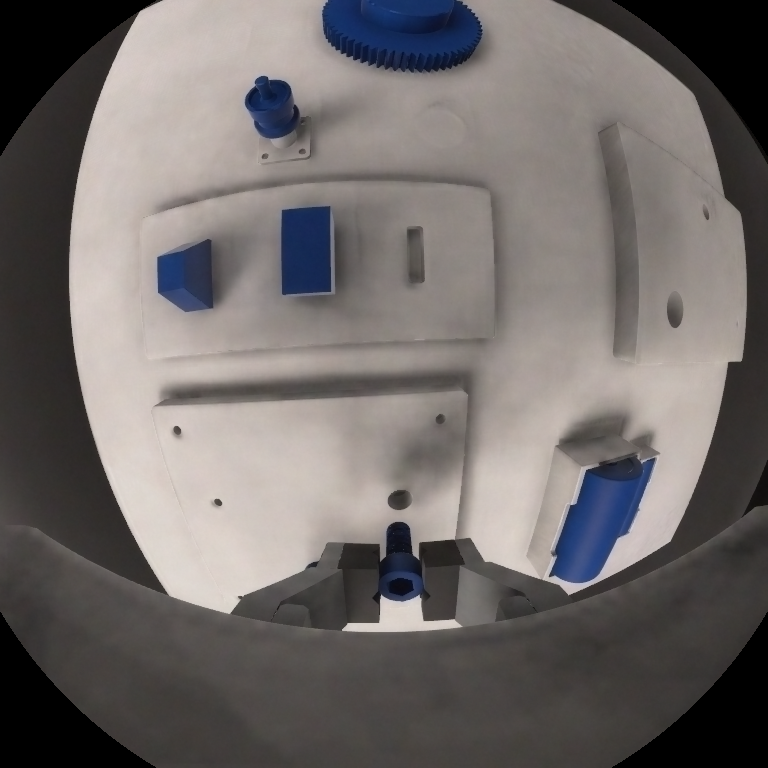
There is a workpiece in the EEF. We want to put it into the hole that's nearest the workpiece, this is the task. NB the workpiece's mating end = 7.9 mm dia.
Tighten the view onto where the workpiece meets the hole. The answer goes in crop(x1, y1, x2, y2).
crop(340, 480, 510, 650)
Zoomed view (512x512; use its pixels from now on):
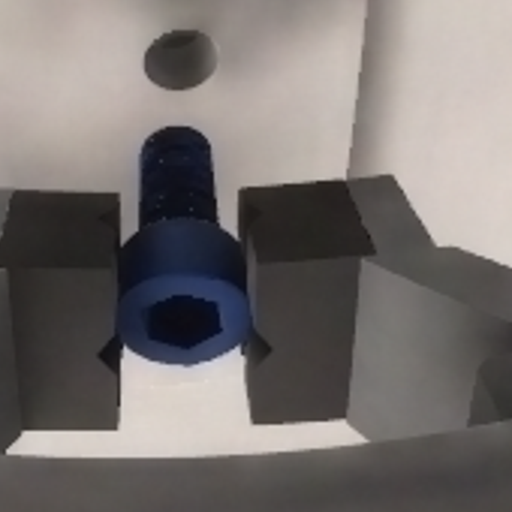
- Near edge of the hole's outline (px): (175, 31)
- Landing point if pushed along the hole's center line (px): (164, 98)
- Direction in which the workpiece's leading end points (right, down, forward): [0.02, -0.12, 0.99]
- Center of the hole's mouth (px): (181, 61)
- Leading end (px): (175, 151)

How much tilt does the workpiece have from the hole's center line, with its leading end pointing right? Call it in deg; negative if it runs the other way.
5

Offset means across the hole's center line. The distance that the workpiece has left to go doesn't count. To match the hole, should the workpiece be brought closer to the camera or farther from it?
Closer
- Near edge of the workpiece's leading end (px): (169, 123)

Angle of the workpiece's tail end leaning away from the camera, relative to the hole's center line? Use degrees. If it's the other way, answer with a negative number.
-9

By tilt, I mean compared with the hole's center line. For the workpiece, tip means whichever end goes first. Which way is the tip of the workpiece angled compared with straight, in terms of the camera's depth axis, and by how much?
Away from the camera, 9°
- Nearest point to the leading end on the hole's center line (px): (194, 112)

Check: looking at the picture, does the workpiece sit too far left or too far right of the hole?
Too far left

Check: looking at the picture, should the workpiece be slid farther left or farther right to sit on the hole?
Farther right
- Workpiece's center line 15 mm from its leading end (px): (179, 234)
